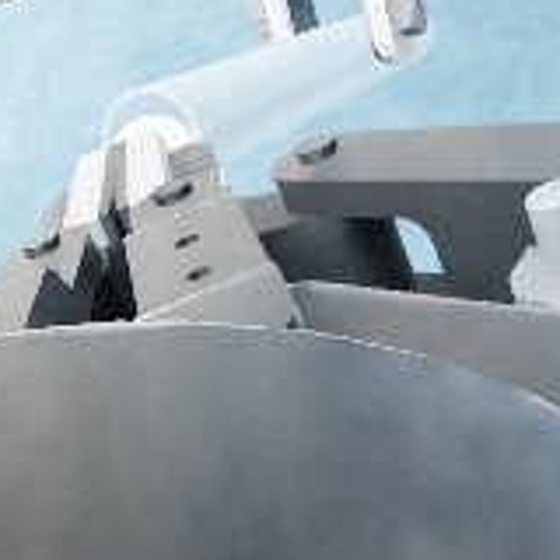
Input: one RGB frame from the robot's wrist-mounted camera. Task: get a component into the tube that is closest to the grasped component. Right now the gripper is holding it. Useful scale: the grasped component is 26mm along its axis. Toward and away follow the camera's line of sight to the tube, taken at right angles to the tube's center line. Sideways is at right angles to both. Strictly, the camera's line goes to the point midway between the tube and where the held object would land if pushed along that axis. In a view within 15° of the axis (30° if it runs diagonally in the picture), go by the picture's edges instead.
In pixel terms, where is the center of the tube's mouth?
[151, 142]

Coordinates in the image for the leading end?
[154, 153]

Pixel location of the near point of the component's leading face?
[190, 133]

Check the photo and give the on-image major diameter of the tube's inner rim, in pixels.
98

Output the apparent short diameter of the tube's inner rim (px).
84

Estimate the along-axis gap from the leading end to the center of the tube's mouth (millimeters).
5.8

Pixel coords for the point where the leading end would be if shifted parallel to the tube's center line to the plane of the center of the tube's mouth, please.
[168, 147]

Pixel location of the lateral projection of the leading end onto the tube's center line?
[137, 147]

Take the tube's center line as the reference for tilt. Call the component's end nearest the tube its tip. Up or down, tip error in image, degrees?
Up 17°

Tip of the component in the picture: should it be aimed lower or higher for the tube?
lower

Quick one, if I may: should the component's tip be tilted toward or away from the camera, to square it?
Toward

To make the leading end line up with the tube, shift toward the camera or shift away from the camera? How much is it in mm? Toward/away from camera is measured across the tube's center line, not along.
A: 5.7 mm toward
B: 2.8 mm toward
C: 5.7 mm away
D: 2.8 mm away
D

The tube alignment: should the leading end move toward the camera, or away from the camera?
away
